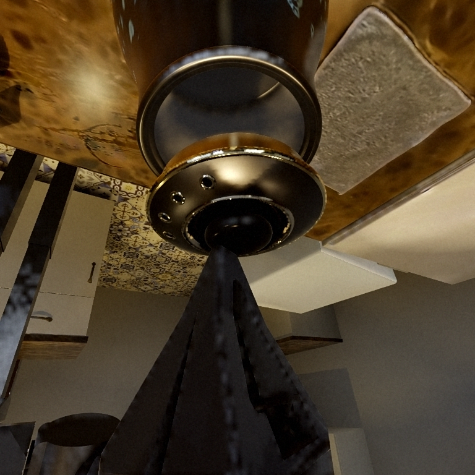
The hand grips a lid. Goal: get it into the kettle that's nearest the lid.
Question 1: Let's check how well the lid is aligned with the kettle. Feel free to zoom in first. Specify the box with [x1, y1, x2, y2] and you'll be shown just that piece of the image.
[60, 0, 350, 290]
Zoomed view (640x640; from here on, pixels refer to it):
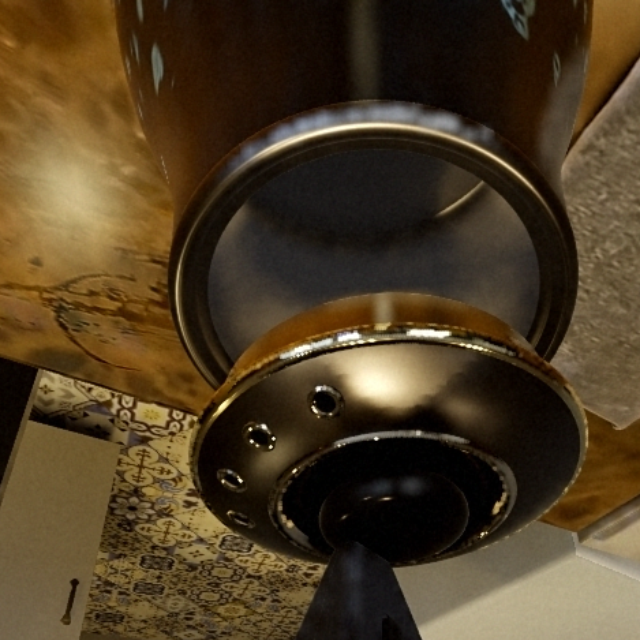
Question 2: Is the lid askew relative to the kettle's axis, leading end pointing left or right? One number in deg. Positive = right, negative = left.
-1
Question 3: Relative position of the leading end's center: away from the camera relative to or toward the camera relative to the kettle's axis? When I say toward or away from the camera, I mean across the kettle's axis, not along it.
Away
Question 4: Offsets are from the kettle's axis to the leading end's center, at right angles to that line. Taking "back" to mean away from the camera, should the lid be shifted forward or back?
forward
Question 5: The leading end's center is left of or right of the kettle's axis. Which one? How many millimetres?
Right, 1 mm
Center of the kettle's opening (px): (377, 331)
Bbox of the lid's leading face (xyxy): [220, 290, 548, 509]
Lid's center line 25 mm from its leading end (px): (394, 523)
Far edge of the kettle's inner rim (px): (385, 445)
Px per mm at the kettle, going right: 4.3
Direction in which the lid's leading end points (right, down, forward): [-0.07, -0.86, 0.50]
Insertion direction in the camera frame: [-0.06, -0.86, 0.51]
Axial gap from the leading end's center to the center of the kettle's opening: 23 mm
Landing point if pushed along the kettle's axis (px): (380, 348)
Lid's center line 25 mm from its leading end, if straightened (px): (393, 523)
